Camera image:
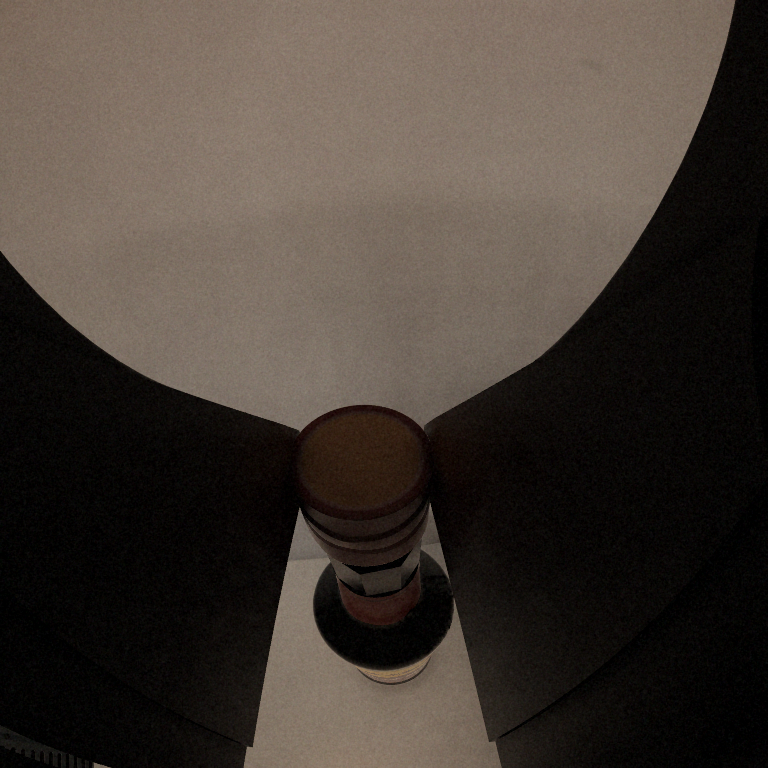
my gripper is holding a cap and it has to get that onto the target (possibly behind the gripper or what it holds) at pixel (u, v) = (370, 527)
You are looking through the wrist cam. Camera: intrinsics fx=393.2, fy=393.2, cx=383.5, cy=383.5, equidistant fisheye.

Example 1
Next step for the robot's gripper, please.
Swing the cap's back end 3 deg closer to the camera, pivoting on its leading end. Shift the cap 2.6 mm closer to the camera. Then slide it straight on.

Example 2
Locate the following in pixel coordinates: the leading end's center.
[367, 513]

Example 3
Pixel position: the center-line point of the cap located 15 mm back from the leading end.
[362, 480]

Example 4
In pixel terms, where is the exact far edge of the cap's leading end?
[360, 466]

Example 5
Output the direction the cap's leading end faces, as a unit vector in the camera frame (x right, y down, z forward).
[0.04, 0.76, 0.65]

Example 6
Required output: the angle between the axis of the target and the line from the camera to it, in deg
26

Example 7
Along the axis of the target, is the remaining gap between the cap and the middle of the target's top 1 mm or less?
No

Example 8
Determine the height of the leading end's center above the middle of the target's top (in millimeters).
3.7

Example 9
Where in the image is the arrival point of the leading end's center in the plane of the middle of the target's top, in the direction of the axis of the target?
[368, 519]
